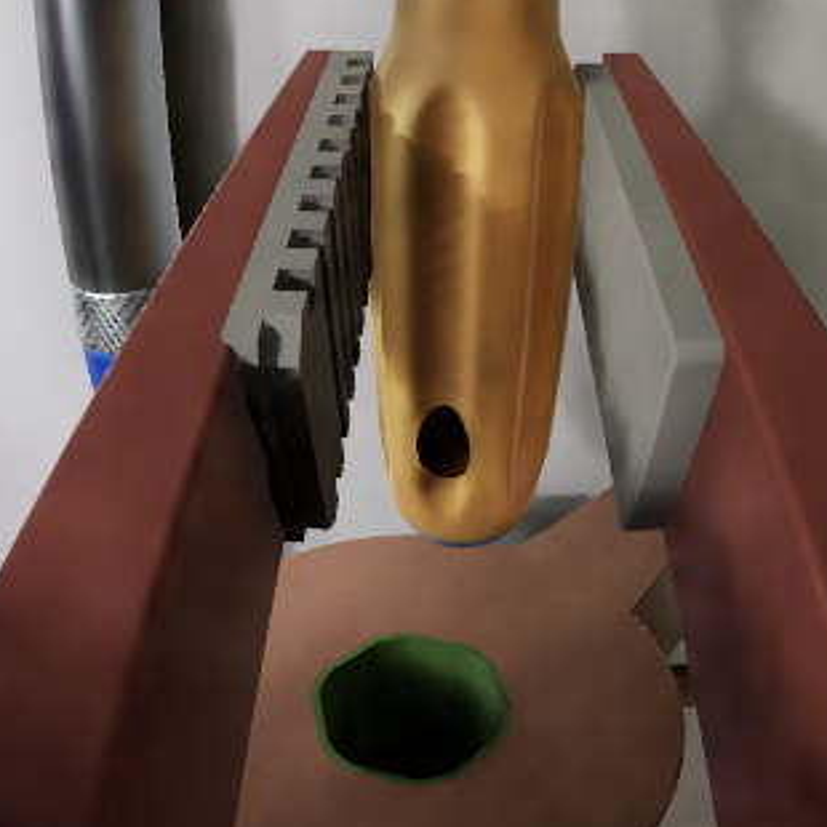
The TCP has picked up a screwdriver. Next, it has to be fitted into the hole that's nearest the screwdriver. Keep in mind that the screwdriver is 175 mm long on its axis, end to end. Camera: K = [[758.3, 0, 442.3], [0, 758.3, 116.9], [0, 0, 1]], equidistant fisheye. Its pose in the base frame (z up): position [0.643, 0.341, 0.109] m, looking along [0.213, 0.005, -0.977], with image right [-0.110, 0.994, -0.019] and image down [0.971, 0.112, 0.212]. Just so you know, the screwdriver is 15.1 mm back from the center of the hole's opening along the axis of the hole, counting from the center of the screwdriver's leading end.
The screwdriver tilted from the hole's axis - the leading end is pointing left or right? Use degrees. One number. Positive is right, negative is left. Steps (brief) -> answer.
Leading end at (461, 517)
50 mm back along its center line: (474, 128)
If it were straight, that would be at (463, 122)
The difference has a component of 9.3 px right
At about 10.37 px/mm, that's 9.3 / 10.37 = 0.9 mm
Its back end leans asin(0.9 / 50) = 1° that way, so its leading end points left
So: -1
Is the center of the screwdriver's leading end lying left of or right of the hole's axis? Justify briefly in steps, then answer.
Leading end at (461, 517), hole at (410, 704)
Gap along the axis ≈ 15.1 mm
Pushed straight in, it lands at (460, 595)
Its miss has a component of 51.0 px right
Scale that way ≈ 8.0 px/mm
Offset = 51.0 / 8.0 = 6.4 mm
So: right
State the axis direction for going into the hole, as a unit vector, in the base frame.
[0.99, 0.12, 0.00]
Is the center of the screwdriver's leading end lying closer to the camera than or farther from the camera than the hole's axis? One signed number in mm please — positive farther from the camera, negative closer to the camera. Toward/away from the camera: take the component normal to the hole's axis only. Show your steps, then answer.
Leading end at (461, 517), hole at (410, 704)
Gap along the axis ≈ 15.1 mm
Pushed straight in, it lands at (460, 595)
Its miss has a component of 108.6 px farther from the camera
Scale that way ≈ 5.83 px/mm
Offset = 108.6 / 5.83 = 18.6 mm
So: +18.6
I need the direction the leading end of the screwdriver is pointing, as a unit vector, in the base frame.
[0.99, 0.10, -0.05]
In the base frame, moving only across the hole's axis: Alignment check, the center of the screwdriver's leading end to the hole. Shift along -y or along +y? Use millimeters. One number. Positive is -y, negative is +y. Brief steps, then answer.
Move right ≈ -6.4 mm, along [-0.12, 0.99, -0.04]
Move farther from the camera ≈ -18.6 mm, along [0.00, -0.04, -1.00]
y: -6.4 × 0.99 + -18.6 × -0.04 = -5.6 mm
So: +5.6
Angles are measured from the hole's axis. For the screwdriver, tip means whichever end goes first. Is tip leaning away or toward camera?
away
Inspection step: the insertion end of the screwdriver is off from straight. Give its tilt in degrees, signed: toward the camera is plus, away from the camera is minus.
-3°
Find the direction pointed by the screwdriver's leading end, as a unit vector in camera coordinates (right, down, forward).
[-0.01, 0.97, 0.26]
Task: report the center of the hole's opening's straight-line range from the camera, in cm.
9.8 cm
